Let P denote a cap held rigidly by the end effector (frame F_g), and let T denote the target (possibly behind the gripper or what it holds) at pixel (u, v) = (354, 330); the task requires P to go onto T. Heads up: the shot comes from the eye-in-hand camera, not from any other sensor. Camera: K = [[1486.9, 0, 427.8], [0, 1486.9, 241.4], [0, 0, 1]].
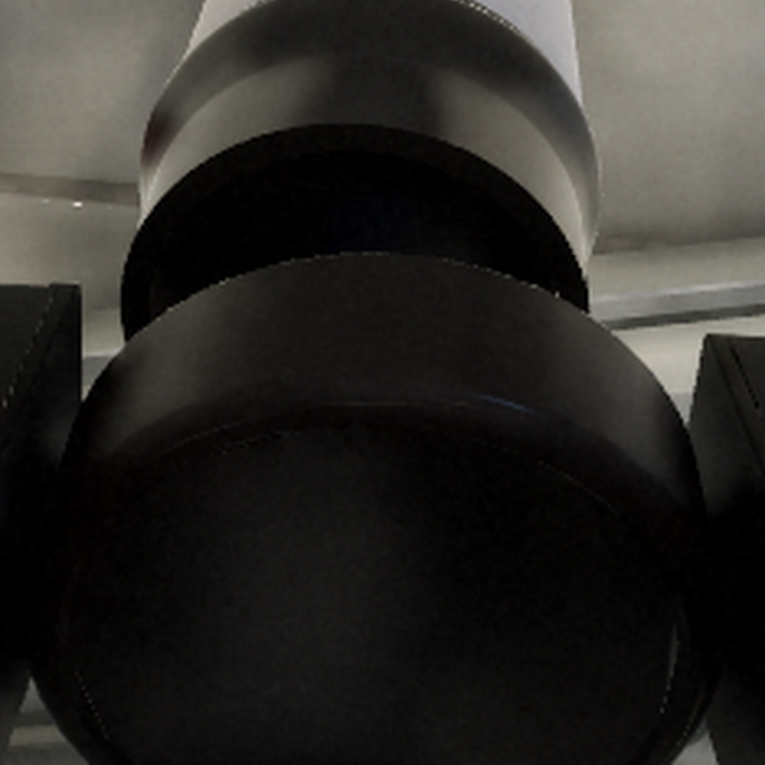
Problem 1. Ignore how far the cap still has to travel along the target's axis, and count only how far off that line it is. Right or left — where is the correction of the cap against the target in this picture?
Left

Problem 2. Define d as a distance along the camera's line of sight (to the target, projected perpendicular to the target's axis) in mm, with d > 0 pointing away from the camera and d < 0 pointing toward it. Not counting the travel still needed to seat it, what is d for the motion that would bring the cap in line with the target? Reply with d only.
1.9
